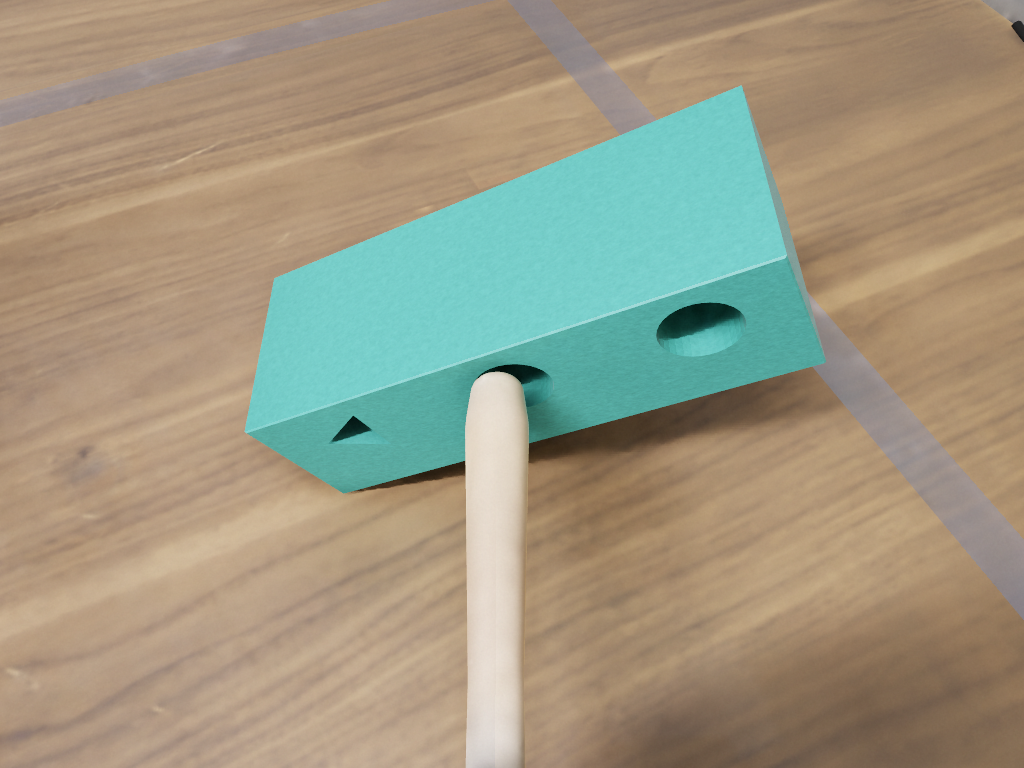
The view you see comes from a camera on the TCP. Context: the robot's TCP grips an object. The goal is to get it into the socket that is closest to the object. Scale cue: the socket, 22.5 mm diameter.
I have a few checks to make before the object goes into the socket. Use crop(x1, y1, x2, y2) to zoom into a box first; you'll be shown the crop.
crop(340, 270, 660, 590)
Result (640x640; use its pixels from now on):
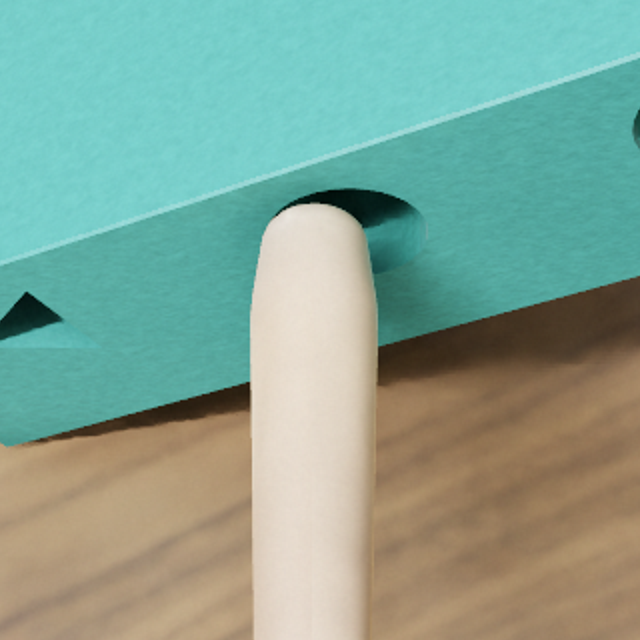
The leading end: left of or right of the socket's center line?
left
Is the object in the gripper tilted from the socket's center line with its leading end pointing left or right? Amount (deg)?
0°
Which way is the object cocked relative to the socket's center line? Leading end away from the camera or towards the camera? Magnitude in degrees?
away, 3°
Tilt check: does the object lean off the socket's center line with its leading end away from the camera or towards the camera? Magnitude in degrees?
away, 3°
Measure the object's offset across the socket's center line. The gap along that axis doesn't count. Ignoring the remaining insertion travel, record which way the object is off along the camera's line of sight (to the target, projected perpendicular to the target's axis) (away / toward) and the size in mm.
Toward, 5.5 mm
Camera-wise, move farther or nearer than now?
Farther
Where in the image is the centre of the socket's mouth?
[347, 234]
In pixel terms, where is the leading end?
[314, 224]
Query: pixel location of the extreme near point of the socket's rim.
[348, 188]
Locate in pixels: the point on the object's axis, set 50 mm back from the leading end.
[312, 563]
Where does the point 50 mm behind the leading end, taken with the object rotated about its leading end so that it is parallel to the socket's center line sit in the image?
[316, 572]
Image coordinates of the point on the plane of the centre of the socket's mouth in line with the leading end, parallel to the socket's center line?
[314, 213]
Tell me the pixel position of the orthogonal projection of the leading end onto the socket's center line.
[348, 246]
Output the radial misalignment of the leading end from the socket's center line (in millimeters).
7.1 mm
